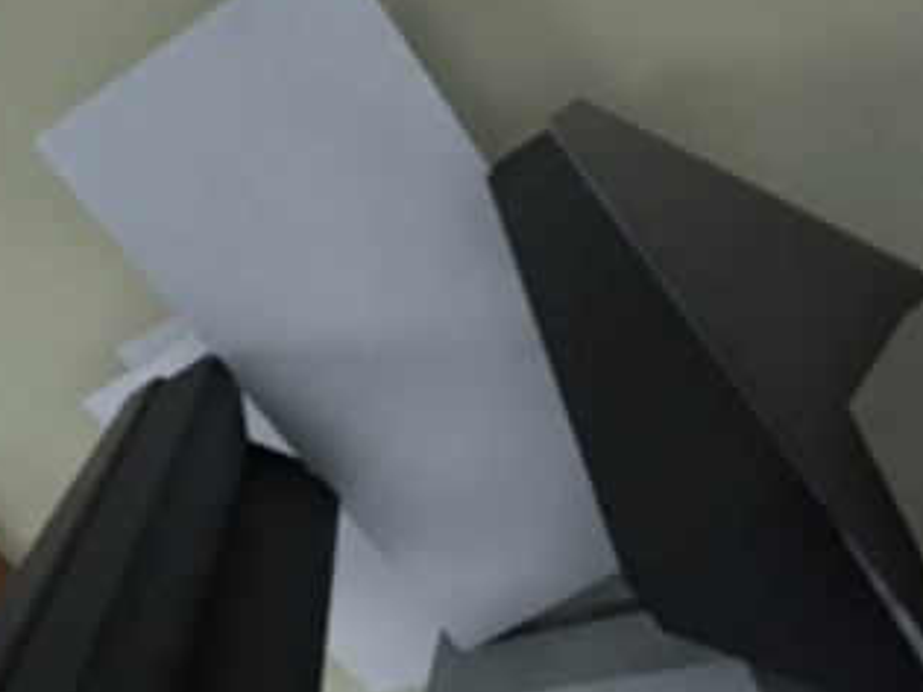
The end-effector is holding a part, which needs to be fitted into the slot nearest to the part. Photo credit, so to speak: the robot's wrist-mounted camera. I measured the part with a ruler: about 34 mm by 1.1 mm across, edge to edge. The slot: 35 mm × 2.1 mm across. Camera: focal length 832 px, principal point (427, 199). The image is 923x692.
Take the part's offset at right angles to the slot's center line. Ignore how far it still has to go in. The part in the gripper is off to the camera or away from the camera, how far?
Away from the camera, 2.5 mm.
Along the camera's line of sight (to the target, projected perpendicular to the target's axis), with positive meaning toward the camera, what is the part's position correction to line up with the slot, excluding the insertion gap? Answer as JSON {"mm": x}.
{"mm": 2.5}
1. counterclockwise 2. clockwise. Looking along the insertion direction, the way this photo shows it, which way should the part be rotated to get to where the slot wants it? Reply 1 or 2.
2
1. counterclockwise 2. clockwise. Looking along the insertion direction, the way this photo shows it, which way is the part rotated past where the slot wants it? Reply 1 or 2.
1
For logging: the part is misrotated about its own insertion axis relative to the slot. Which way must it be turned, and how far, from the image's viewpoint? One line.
clockwise 19 degrees
